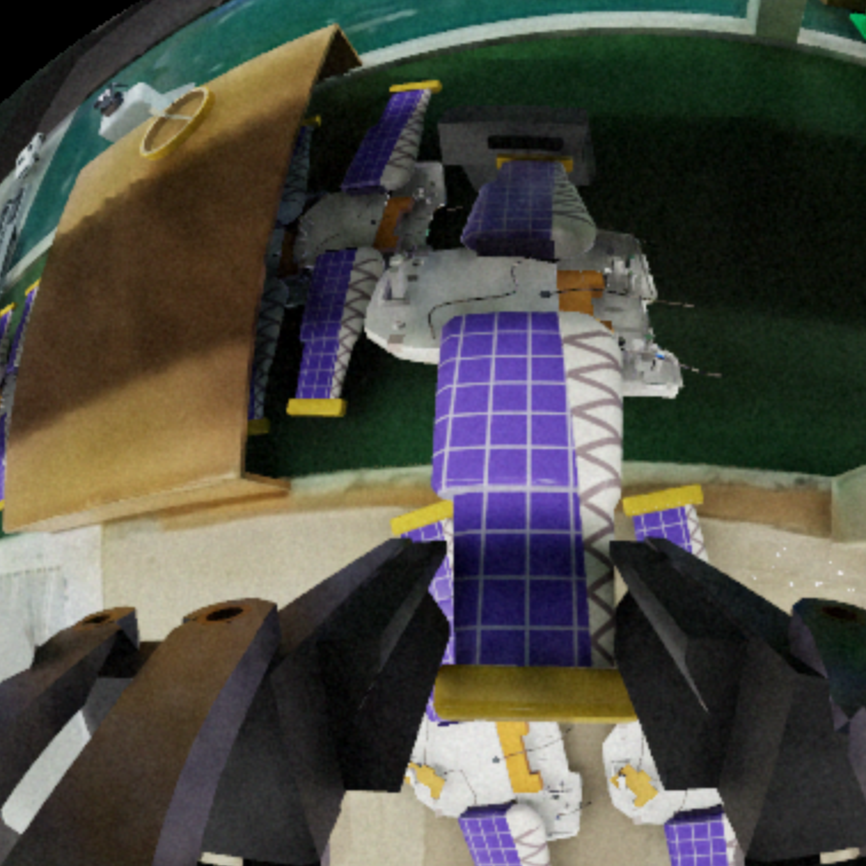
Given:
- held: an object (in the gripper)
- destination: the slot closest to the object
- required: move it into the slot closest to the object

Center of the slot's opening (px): [525, 142]
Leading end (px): [534, 159]
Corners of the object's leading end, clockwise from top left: [496, 152], [572, 155], [571, 168], [496, 164]

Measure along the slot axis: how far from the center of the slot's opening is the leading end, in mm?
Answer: Can't tell exactly at this size: roughly 0 to 23 mm. A closer look would settle it.
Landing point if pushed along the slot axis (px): [535, 151]

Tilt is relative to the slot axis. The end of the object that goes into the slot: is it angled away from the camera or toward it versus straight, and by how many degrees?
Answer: Away from the camera, 8°

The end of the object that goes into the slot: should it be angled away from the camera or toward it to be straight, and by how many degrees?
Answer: Toward the camera, 8°

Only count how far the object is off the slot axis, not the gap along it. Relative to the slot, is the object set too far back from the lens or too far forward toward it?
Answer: Too far back from the lens, 5 mm.

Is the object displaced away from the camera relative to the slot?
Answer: Yes

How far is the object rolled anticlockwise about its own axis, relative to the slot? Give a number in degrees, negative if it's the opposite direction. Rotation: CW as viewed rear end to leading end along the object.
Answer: -2

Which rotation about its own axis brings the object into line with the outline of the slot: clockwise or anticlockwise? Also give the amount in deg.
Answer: 2° anticlockwise
